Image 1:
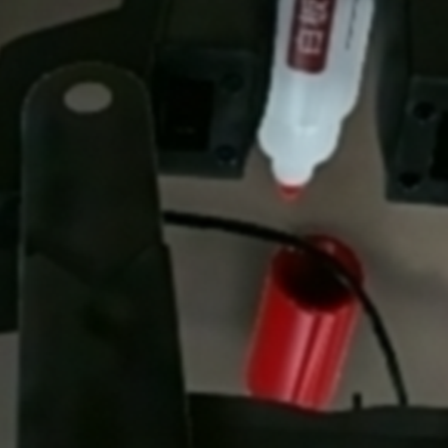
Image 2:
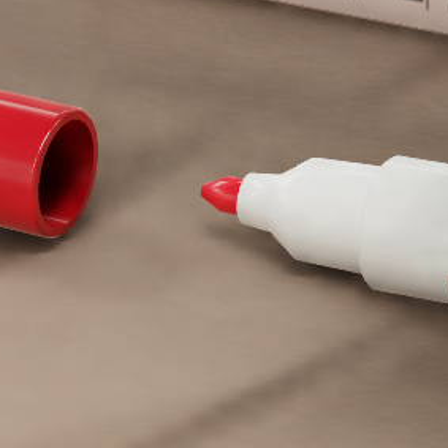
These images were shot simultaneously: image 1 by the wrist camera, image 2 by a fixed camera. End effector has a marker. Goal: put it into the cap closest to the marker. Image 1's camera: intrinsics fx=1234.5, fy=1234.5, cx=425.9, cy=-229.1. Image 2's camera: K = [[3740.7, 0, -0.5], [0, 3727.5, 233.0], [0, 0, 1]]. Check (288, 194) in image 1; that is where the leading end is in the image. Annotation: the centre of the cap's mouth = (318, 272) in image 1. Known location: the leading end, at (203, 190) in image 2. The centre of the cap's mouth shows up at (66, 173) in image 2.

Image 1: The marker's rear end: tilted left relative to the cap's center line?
Yes
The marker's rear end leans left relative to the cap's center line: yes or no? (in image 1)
Yes
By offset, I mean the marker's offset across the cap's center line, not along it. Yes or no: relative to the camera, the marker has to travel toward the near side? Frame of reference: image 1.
Yes
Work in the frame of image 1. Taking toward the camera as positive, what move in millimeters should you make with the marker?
1.2 mm
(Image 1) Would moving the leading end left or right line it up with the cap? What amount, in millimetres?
Right, 8.2 mm
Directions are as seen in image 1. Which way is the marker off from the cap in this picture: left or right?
left
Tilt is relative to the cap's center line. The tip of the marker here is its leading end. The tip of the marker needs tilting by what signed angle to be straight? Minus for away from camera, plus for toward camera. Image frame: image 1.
+2°
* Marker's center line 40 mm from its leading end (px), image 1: (316, 14)
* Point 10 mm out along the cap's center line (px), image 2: (136, 190)
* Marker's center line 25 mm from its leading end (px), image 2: (390, 223)
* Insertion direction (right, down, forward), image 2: [-0.86, -0.21, 0.47]
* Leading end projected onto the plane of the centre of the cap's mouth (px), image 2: (98, 166)
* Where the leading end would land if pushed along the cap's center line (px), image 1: (274, 254)
